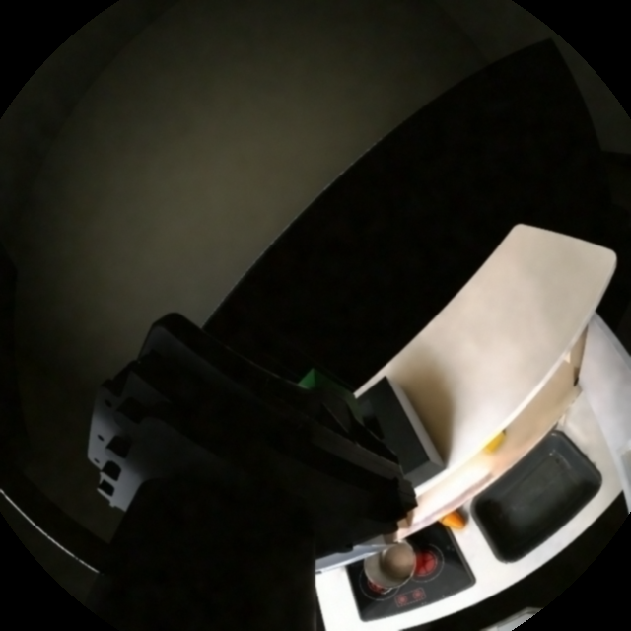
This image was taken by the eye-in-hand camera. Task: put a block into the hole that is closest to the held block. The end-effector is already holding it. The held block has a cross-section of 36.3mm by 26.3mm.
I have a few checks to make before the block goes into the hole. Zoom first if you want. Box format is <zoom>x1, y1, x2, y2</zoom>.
<zoom>290, 380, 430, 520</zoom>
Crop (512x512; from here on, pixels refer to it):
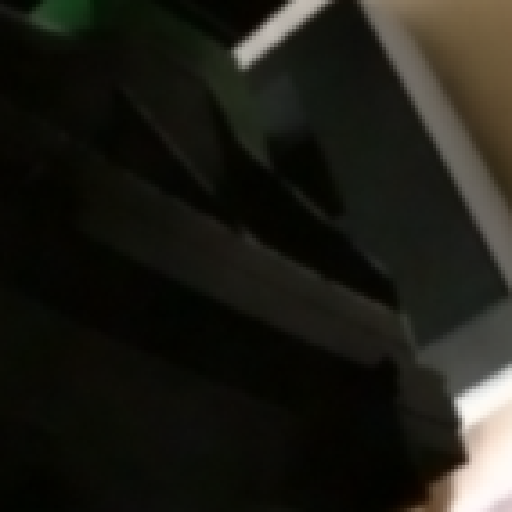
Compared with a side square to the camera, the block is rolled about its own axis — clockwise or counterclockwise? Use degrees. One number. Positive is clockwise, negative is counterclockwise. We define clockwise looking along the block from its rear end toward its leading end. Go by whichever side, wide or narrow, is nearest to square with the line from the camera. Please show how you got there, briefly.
Across its leading end, its midline runs from [159, 198] to [256, 114]
Square to the camera, that would run from [170, 218] to [242, 98]
So it's rolled about 31° clockwise
Final answer: 31
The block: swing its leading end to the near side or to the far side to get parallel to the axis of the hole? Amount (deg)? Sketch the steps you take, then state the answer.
Leading end at [207, 158]
10 mm back along its center line: [167, 136]
If it were straight, that would be at [172, 139]
The difference has a component of 5.8 px to the far side
At about 3.59 px/mm, that's 5.8 / 3.59 = 1.6 mm
Its rear end leans asin(1.6 / 10) = 9° that way, so its leading end points to the near side
Final answer: far side, 9°
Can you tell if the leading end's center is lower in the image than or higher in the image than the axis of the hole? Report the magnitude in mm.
lower, 1.9 mm
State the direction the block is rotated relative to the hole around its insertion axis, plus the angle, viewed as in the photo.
counterclockwise, 3°
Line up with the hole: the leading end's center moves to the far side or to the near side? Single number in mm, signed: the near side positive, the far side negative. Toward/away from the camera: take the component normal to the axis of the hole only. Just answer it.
-9.0
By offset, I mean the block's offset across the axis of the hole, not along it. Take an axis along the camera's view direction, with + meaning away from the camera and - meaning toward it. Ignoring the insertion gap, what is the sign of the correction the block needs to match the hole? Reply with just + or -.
+
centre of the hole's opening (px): [259, 176]
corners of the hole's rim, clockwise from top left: [187, 145], [287, 70], [345, 211], [227, 287]
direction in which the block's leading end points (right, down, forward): [0.77, 0.59, 0.26]
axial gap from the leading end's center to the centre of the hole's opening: 24.6 mm
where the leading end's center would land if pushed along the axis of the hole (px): [282, 199]
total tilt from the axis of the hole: 9°
